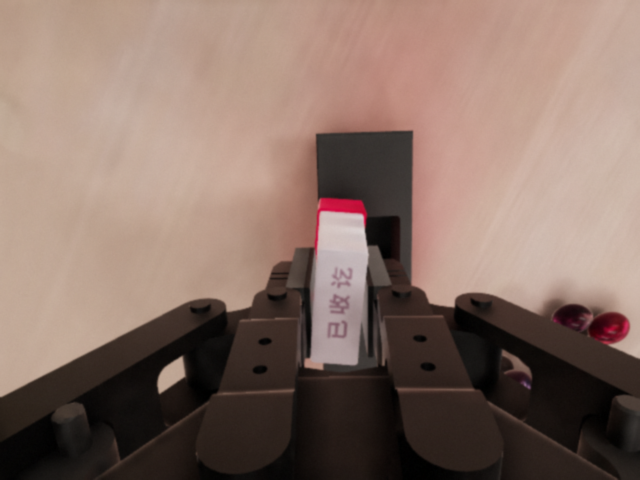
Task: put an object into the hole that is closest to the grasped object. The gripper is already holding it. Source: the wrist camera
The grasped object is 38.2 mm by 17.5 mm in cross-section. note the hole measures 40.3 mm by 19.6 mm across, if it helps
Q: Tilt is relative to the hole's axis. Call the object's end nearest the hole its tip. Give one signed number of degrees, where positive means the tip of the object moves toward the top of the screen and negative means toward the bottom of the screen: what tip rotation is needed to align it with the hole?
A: -4.6

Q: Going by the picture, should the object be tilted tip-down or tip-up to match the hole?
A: tip-down

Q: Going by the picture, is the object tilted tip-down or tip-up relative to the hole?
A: tip-up

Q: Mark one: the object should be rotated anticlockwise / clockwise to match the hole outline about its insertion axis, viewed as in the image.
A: anticlockwise

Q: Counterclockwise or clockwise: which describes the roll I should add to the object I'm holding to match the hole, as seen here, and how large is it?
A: Counterclockwise, 6.3°.

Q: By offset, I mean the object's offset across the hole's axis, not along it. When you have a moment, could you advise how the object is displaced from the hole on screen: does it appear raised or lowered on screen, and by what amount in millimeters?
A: Raised, 9.0 mm

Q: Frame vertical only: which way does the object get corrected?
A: Toward the bottom

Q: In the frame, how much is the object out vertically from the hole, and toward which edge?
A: 9.0 mm, toward the top edge

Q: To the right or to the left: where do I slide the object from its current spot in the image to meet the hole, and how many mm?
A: To the right, 16.8 mm

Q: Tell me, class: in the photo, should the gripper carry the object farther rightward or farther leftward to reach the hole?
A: It should carry it farther rightward.
